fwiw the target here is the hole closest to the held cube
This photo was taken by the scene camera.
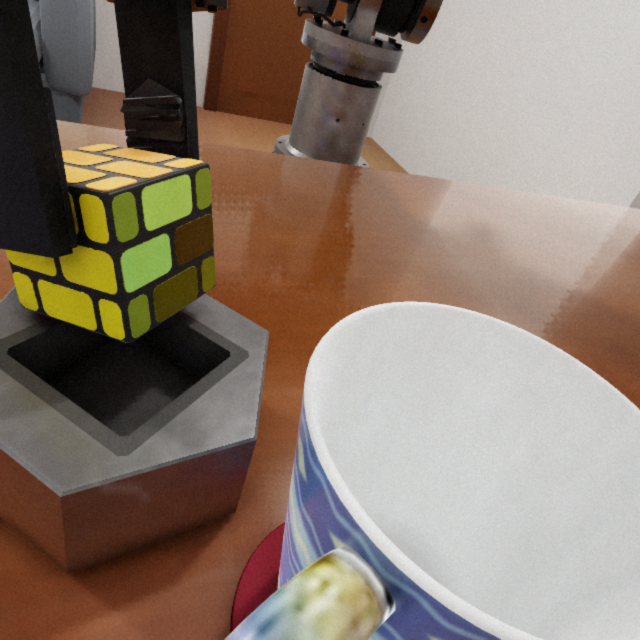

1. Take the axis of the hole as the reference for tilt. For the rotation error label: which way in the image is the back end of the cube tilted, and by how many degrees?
Left, 9°
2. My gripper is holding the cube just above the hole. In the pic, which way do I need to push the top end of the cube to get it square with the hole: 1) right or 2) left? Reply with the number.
1
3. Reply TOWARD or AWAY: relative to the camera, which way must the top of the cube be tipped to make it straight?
TOWARD
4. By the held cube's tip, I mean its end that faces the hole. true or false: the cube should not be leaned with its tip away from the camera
false
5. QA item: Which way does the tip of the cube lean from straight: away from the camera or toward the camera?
The tip leans 10° toward the camera.
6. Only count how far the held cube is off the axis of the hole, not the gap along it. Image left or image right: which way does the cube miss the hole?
Image left
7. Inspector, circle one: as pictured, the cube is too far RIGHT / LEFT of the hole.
Left
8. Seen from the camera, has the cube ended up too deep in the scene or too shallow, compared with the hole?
Too deep
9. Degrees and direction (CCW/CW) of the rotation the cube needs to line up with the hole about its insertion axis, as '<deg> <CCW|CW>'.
5 CW
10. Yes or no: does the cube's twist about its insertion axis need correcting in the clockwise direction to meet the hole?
Yes
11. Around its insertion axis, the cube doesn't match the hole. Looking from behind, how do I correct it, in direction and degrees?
Clockwise by 5°
